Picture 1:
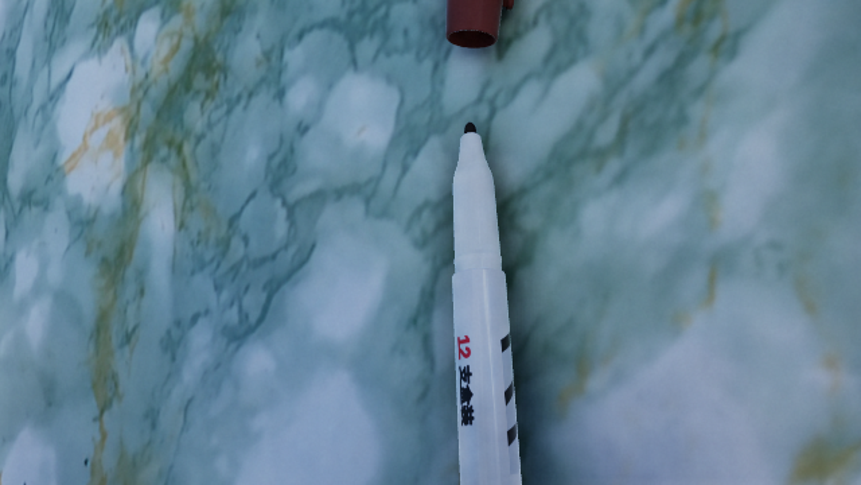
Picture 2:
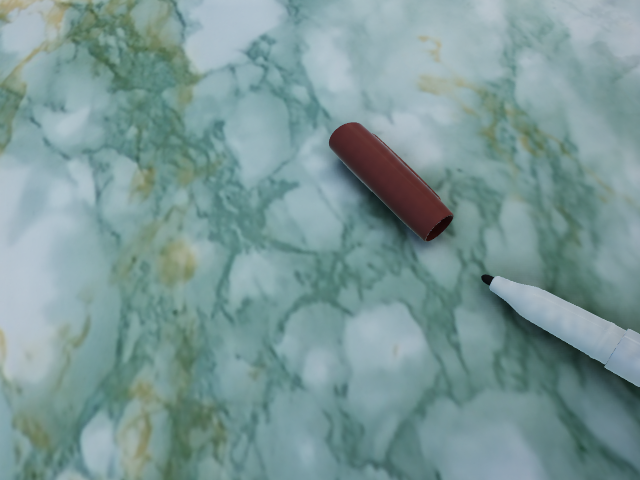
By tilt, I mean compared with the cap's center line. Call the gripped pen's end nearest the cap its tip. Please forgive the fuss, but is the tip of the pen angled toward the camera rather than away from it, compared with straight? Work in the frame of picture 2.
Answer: No
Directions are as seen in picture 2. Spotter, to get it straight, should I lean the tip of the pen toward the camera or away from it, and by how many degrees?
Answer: Toward the camera, 9.0°
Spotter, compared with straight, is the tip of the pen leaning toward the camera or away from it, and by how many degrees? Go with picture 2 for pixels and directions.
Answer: Away from the camera, 9.0°
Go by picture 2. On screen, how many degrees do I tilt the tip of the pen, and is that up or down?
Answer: 16.7°, up
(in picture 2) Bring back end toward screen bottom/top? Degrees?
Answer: Toward screen bottom, 16.7°
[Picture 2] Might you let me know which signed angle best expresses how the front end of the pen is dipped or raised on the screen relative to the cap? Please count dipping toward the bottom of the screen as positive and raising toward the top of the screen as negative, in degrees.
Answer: +16.7°
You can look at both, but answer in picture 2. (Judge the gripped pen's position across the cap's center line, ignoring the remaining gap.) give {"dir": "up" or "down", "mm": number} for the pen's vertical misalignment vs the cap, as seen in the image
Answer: {"dir": "down", "mm": 1.2}
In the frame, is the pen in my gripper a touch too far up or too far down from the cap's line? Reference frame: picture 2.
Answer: down
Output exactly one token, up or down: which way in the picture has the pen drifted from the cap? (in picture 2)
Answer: down
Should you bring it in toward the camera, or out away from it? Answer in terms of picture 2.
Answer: In toward the camera
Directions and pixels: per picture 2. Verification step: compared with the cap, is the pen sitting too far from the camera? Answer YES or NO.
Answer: YES
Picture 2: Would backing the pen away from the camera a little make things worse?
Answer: Yes
